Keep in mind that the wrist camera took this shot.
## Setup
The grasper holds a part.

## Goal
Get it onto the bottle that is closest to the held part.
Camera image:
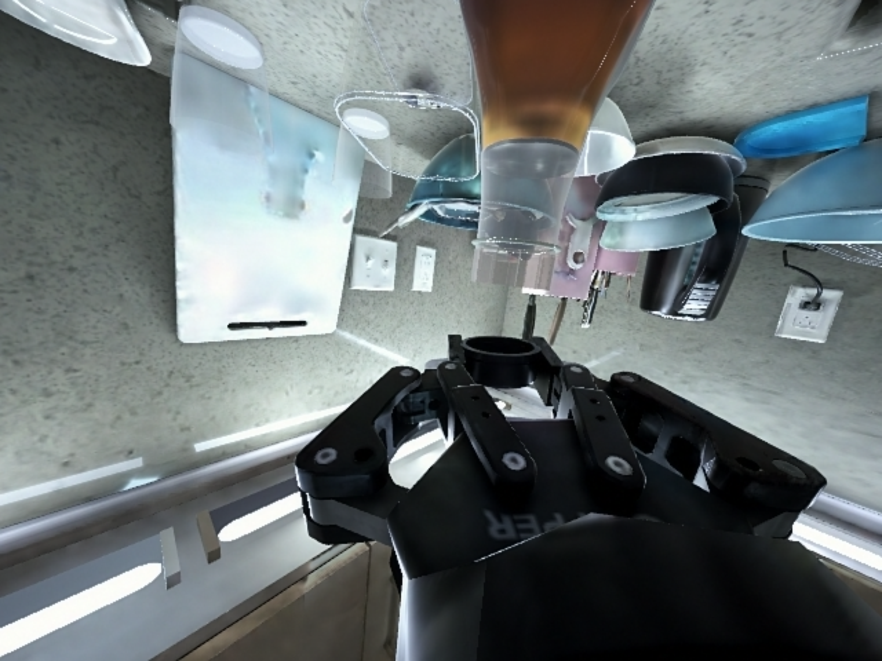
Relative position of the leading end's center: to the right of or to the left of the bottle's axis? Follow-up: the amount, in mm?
left, 0.4 mm
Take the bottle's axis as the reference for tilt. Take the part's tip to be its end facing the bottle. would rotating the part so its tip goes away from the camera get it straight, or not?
yes
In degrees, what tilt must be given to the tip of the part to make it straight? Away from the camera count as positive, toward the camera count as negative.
+2°
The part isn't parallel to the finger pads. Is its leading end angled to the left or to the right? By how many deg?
0°
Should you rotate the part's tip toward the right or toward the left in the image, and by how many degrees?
Toward the right, 5°
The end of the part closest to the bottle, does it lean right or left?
It leans left.
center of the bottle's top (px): (509, 285)
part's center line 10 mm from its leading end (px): (498, 362)
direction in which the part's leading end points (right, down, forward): [0.02, -0.98, -0.21]
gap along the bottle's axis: 30.8 mm
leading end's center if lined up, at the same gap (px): (499, 350)
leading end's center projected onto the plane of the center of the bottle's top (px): (508, 285)
